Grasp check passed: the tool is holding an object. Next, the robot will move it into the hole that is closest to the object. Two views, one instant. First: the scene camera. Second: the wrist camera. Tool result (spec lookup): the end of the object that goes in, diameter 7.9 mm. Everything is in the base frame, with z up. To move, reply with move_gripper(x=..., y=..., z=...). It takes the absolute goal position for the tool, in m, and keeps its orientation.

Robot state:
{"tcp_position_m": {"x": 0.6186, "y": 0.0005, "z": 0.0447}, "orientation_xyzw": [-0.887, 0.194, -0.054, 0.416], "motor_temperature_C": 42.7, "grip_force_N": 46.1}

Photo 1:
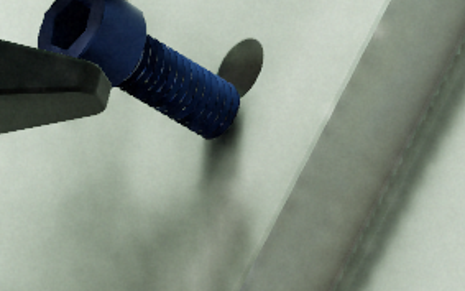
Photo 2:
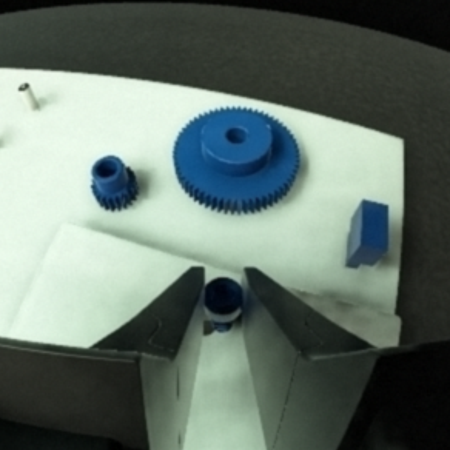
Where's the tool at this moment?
{"x": 0.6186, "y": 0.0005, "z": 0.0447}
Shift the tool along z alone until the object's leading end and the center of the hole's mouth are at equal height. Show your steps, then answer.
Now at {"x": 0.6186, "y": 0.0005, "z": 0.0447}
Move by {"x": 0.0000, "y": 0.0000, "z": -0.0009}
x: 0.6186 + 0.0000 = 0.6186
y: 0.0005 + 0.0000 = 0.0005
z: 0.0447 - 0.0009 = 0.0438
Answer: move_gripper(x=0.6186, y=0.0005, z=0.0438)
